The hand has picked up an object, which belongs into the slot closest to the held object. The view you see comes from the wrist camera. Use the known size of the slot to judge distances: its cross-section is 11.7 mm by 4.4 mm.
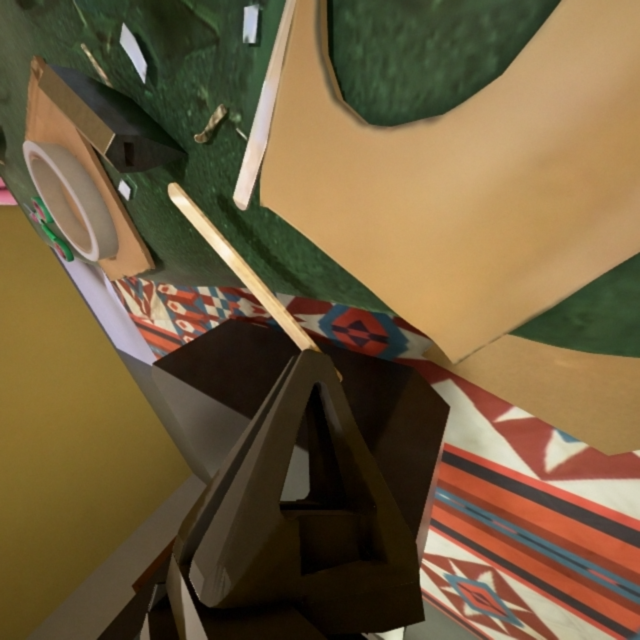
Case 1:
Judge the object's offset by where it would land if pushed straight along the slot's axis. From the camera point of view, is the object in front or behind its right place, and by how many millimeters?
In front, 4.4 mm

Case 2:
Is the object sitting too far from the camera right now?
No

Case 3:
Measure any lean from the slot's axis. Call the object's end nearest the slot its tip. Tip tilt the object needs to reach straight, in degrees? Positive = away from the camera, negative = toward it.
+9°
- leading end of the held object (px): [170, 187]
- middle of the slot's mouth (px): [129, 154]
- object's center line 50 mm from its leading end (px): [242, 271]
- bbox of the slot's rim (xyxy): [123, 142, 135, 166]
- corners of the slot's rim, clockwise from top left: [123, 142], [133, 142], [135, 166], [125, 166]
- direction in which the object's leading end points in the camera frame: [-0.64, -0.76, -0.07]
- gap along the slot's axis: 30.6 mm
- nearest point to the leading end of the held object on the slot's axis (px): [170, 197]
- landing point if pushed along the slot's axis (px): [127, 143]
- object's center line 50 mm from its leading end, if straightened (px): [243, 262]
